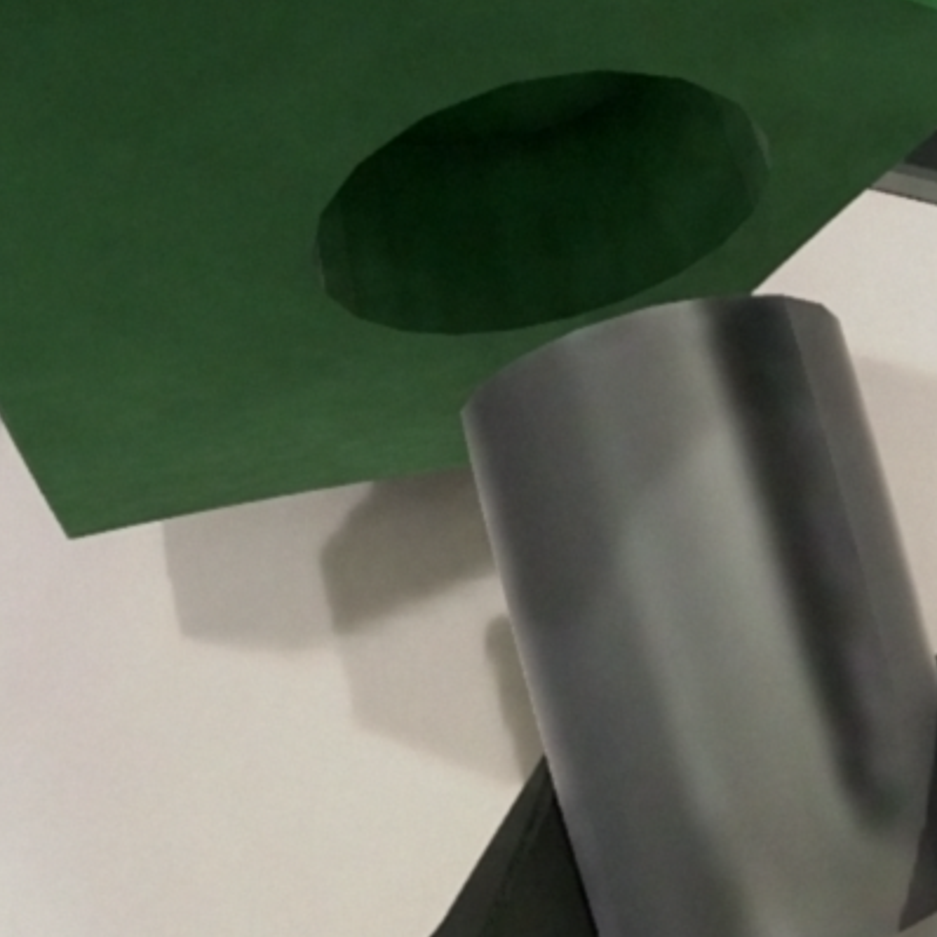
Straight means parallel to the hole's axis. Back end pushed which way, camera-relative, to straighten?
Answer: Toward the camera.
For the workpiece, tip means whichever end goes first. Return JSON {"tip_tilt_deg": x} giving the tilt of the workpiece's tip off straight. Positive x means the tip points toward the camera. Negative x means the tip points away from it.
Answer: {"tip_tilt_deg": 3}
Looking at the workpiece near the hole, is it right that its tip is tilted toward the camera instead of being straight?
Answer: Yes
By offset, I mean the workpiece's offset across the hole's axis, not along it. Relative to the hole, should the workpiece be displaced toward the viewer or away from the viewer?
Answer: Toward the viewer
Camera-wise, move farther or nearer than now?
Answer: Nearer
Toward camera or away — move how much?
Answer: 10.0 mm toward the camera.
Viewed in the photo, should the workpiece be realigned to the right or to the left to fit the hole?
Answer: Left
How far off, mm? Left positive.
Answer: -6.3 mm
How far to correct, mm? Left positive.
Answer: 6.3 mm
